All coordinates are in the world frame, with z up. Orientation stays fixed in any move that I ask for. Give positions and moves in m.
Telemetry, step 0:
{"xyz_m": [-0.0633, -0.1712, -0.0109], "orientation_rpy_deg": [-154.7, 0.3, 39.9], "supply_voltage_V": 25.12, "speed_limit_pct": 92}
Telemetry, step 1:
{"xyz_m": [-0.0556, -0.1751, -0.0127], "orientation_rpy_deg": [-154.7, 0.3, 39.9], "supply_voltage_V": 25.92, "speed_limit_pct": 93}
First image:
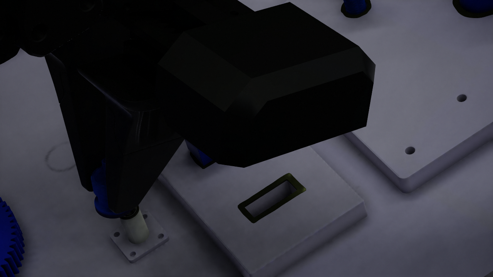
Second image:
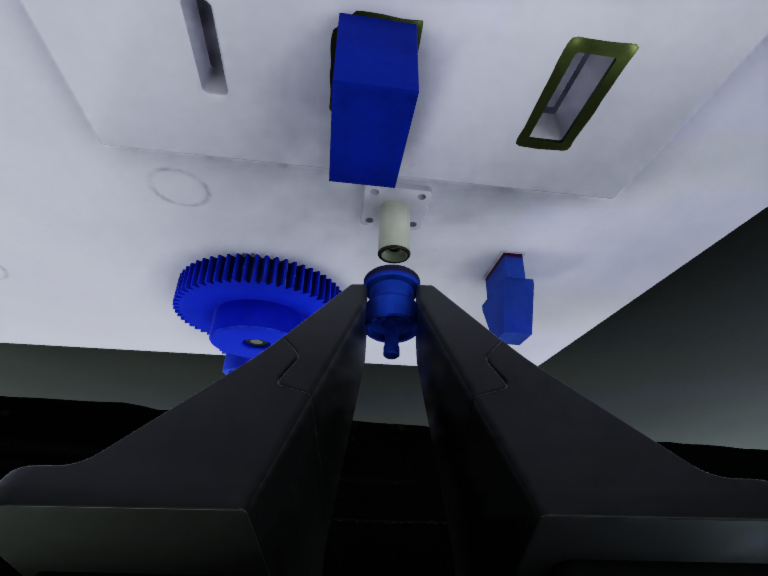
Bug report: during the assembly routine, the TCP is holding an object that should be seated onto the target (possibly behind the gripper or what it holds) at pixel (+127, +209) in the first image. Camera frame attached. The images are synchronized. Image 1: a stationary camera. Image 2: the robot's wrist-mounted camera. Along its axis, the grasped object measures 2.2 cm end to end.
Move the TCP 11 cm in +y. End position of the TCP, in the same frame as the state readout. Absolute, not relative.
[-0.0556, -0.0651, -0.0127]
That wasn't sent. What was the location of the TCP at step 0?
[-0.0633, -0.1712, -0.0109]
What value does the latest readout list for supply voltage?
25.92 V
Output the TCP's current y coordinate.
-0.1751
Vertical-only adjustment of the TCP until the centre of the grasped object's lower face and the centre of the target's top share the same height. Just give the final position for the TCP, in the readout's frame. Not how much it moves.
[-0.0556, -0.1751, -0.0181]
